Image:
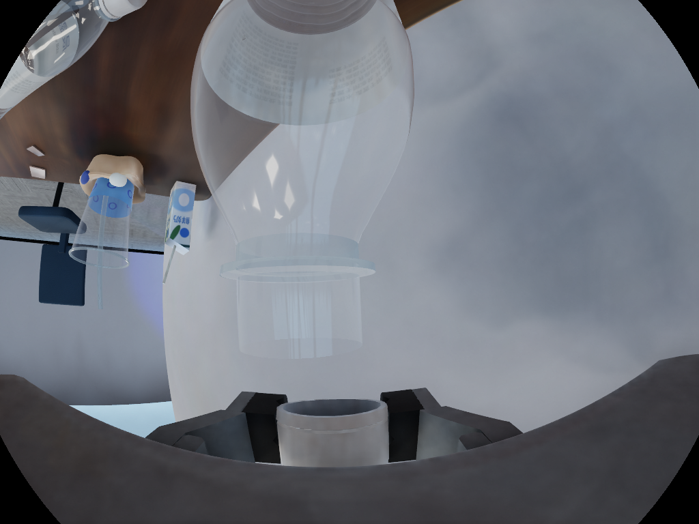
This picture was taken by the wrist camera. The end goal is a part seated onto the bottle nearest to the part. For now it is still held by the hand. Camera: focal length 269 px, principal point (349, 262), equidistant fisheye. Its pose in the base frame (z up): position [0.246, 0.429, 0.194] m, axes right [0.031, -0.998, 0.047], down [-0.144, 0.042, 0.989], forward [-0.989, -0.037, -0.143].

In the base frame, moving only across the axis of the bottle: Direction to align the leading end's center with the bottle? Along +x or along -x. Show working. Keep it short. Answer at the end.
Move right ≈ -6.5 mm, along [-0.10, -0.99, 0.00]
Move to the far side ≈ -15.6 mm, along [-0.99, 0.10, 0.00]
x: -6.5 × -0.1 + -15.6 × -0.99 = 16.1 mm
=> +x
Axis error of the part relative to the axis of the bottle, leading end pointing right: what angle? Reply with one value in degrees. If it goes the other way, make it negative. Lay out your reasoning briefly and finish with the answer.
Leading end at (331, 406)
10 mm back along its center line: (333, 438)
If it were straight, that would be at (334, 436)
The difference has a component of 1.0 px left
At about 3.5 px/mm, that's 1.0 / 3.5 = 0.3 mm
Its rear end leans asin(0.3 / 10) = 2° that way, so its leading end points right
=> 2
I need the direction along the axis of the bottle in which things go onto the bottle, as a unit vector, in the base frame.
[0.00, 0.00, -1.00]
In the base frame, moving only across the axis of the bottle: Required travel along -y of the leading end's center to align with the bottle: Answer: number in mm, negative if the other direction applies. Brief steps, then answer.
Move right ≈ -6.5 mm, along [-0.10, -0.99, 0.00]
Move to the far side ≈ -15.6 mm, along [-0.99, 0.10, 0.00]
y: -6.5 × -0.99 + -15.6 × 0.1 = 4.9 mm
=> -4.9
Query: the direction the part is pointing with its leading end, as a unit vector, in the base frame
[-0.21, -0.01, -0.98]
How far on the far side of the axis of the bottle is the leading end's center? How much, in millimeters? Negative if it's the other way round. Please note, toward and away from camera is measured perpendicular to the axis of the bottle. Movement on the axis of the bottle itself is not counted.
15.6
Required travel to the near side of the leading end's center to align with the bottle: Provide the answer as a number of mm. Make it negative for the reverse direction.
15.6
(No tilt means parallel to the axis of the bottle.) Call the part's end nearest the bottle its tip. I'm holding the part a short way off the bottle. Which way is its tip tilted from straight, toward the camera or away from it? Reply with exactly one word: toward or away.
away
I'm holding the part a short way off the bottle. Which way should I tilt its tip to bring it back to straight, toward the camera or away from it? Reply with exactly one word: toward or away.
toward
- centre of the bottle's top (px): (297, 278)
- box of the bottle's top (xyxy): [220, 268, 374, 283]
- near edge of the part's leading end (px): (336, 417)
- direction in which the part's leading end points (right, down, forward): [-0.05, -0.94, 0.35]
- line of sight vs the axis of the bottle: 85 degrees
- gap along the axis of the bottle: 35.2 mm
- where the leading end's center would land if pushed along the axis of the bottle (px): (325, 282)
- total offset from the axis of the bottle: 17.0 mm
